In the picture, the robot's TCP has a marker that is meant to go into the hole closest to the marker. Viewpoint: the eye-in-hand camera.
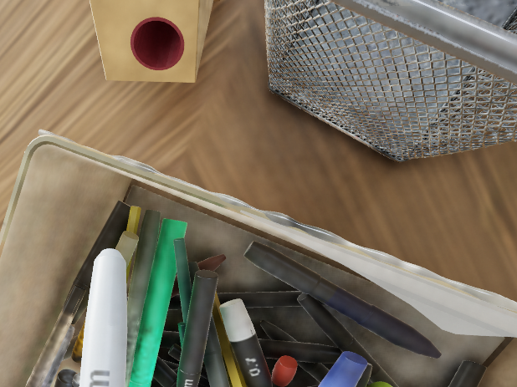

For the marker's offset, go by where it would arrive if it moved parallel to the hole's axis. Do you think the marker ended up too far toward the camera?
Yes
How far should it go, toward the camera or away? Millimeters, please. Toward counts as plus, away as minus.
-7 mm
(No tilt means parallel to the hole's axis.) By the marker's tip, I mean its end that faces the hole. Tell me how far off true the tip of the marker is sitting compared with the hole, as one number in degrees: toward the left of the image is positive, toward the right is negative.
9.8°
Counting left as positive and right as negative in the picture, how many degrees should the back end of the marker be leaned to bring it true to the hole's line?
9.8°
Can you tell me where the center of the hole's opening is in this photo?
(157, 45)
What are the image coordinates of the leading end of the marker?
(110, 252)
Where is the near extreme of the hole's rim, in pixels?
(162, 21)
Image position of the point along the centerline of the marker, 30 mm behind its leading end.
(104, 361)
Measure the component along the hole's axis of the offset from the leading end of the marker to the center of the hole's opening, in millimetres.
80 mm
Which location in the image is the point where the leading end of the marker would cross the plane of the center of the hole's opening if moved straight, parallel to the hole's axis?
(167, 26)
